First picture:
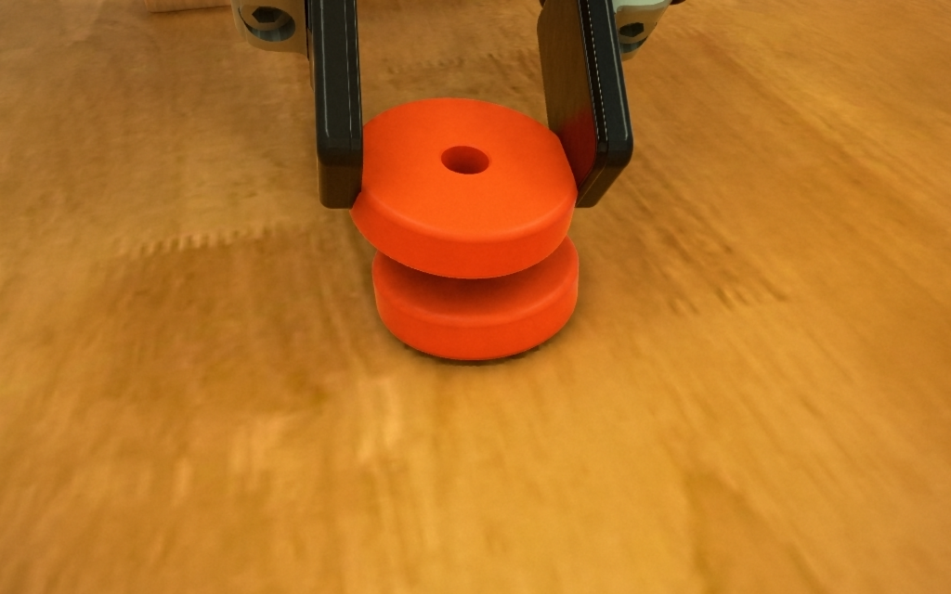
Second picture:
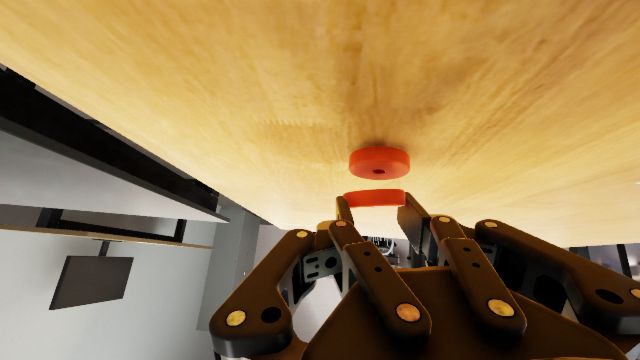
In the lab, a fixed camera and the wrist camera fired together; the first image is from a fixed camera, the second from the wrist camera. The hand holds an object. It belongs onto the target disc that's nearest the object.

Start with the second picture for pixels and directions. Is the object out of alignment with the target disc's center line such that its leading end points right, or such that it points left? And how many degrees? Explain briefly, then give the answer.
Leading end at (373, 191)
10 mm back along its center line: (374, 208)
If it were straight, that would be at (372, 207)
The difference has a component of 1.6 px right
At about 1.67 px/mm, that's 1.6 / 1.67 = 1.0 mm
Its tail end leans asin(1.0 / 10) = 6° that way, so its leading end points left
Answer: left, 6 degrees
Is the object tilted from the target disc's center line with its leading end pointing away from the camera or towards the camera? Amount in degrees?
towards, 10 degrees
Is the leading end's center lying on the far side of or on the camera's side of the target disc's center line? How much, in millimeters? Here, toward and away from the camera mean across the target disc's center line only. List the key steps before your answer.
The second picture: leading end at (373, 191), target disc at (378, 171)
The first picture: leading end at (459, 204), target disc at (474, 254)
Let g be the gap along the axis, d the offset away from the second picture's camera, and s the offset to the right in the second picture
s ≈ -3.0 mm
In the second picture it looks 12.5 mm out along the axis: 0.94 g + 0.33 d = 12.5
In the first picture it looks 8.5 mm out along the axis: 0.82 g - 0.54 d + 0.19 s = 8.5
Solving: g = 12.5 mm, d = 2.2 mm
Answer: far side, 2.2 mm
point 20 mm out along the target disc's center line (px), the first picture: (469, 155)
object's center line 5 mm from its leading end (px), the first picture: (462, 180)
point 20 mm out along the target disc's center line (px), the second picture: (377, 203)
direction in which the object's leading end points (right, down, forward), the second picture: [-0.04, -0.99, 0.14]
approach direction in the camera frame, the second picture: [0.08, -0.95, 0.29]
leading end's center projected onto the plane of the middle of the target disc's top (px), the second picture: (373, 172)
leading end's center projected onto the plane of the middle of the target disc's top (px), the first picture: (463, 264)
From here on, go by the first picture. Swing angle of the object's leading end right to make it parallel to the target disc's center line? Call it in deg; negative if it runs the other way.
8
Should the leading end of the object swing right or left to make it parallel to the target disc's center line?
right
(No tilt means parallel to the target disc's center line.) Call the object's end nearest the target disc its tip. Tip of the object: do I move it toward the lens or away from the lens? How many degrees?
Toward the lens, 8°
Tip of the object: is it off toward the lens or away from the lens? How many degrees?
Away from the lens, 8°
